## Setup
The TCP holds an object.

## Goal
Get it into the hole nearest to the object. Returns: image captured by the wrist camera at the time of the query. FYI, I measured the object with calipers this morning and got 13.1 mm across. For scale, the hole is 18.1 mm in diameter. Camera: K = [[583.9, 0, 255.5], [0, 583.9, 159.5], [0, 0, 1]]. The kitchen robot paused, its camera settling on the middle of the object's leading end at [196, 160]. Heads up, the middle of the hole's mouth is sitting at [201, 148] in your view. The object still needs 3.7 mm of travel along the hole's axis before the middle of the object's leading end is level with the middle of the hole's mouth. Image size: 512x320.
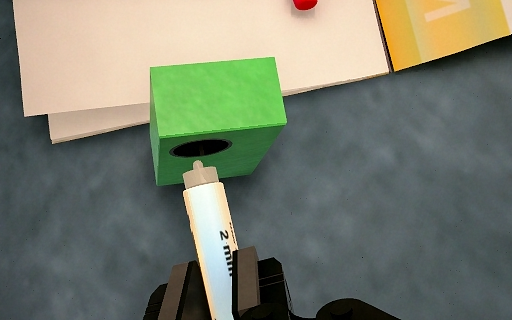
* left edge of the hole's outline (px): [173, 152]
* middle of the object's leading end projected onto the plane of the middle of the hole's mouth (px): [195, 149]
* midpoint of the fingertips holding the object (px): [222, 293]
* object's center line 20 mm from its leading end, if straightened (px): [205, 221]
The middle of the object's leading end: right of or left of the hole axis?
left
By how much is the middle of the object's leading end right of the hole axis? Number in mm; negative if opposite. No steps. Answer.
-2
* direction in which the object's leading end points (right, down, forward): [-0.23, -0.96, 0.14]
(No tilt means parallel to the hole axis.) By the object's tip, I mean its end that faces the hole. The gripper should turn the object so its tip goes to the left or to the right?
So the tip goes to the right.
